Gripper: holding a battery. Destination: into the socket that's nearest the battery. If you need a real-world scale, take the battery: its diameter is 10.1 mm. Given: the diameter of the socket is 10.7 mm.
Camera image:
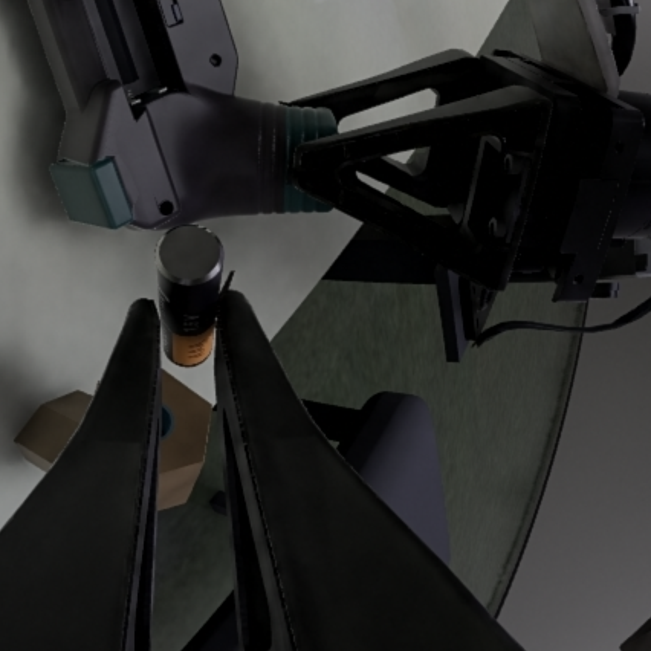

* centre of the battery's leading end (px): (187,347)
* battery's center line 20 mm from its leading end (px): (188,313)
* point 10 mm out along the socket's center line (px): (153,401)
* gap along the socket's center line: 31.0 mm
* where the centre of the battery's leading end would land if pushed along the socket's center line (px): (169,414)
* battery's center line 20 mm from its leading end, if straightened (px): (203,287)

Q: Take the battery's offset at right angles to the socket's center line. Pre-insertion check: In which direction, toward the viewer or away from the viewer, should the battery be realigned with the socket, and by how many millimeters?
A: Toward the viewer, 3.1 mm

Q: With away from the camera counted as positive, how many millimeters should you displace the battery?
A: -3.1 mm

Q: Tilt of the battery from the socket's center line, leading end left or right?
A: right

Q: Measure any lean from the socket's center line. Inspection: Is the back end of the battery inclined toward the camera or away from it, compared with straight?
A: The back end is inclined 18° toward the camera.

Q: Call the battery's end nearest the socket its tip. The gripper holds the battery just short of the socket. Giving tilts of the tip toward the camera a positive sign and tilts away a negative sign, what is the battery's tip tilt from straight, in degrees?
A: -18°
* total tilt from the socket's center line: 18°
